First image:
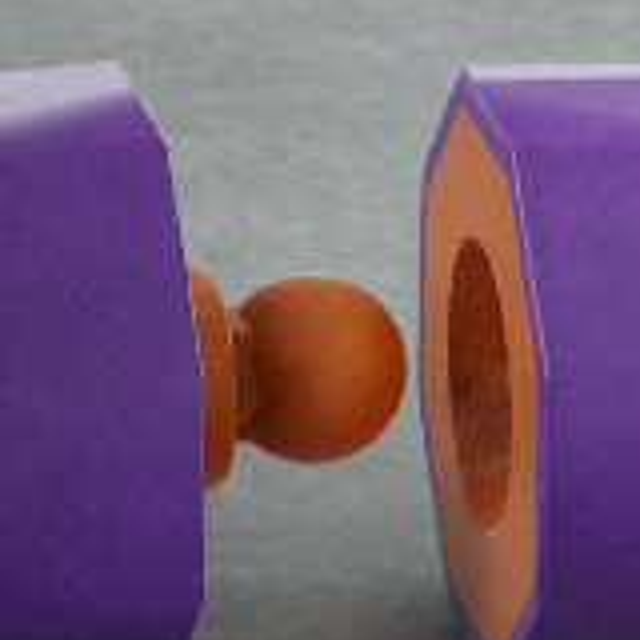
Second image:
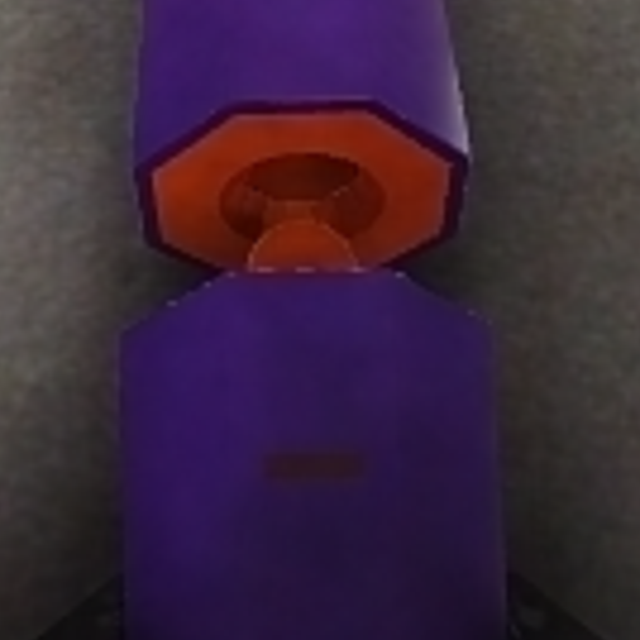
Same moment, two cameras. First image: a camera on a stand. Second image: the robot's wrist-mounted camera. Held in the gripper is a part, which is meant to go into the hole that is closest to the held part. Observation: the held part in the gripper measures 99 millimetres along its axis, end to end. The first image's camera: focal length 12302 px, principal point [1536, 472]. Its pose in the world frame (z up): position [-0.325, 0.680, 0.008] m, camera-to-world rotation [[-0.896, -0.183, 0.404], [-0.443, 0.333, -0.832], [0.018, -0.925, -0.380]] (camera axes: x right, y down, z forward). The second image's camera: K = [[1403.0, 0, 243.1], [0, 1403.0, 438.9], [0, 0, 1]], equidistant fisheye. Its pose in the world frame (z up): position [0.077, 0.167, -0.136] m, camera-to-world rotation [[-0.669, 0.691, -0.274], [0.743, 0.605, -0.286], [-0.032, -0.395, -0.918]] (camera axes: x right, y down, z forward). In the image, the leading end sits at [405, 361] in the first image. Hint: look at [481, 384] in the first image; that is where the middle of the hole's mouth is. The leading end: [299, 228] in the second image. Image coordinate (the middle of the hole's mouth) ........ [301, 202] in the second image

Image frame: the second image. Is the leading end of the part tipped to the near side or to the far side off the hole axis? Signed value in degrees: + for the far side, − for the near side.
0
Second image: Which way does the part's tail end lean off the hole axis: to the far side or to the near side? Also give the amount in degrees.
0°
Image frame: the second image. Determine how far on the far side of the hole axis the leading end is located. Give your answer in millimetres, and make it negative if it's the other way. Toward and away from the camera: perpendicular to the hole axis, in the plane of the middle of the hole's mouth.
-1.6
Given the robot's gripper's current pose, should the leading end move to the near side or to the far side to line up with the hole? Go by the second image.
far side
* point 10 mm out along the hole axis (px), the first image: [310, 397]
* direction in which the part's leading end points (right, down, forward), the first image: [0.96, -0.08, 0.28]
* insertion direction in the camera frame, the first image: [0.96, -0.07, 0.28]
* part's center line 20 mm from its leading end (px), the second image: [307, 407]
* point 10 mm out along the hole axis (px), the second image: [305, 284]
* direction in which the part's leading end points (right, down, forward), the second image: [-0.02, -0.91, 0.41]
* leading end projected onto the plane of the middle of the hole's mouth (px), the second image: [298, 193]
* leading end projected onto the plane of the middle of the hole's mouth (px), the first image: [480, 356]
